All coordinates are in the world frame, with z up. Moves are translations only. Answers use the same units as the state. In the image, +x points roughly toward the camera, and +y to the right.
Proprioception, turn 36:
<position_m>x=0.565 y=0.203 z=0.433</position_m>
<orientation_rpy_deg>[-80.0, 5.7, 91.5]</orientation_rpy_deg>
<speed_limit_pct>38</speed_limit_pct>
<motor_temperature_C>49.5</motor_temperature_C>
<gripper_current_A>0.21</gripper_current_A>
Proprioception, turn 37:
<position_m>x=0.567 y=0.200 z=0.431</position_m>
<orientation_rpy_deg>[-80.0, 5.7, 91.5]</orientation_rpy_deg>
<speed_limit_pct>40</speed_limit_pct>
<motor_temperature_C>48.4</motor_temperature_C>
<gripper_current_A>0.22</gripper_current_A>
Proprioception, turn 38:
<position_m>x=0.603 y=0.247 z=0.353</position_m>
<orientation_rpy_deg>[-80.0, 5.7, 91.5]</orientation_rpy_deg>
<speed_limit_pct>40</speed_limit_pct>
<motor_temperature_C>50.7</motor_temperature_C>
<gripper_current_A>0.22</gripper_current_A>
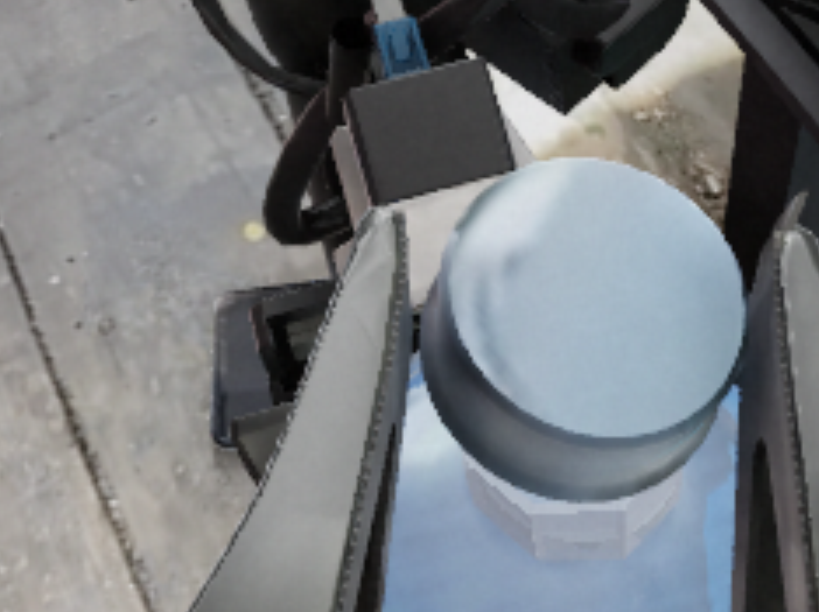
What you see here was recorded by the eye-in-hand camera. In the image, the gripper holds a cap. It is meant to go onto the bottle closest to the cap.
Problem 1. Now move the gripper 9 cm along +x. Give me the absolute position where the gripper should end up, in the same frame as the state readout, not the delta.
x=0.693 y=0.247 z=0.353

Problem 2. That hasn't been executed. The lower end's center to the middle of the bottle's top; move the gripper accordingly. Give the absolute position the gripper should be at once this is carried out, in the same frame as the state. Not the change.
x=0.603 y=0.247 z=0.340
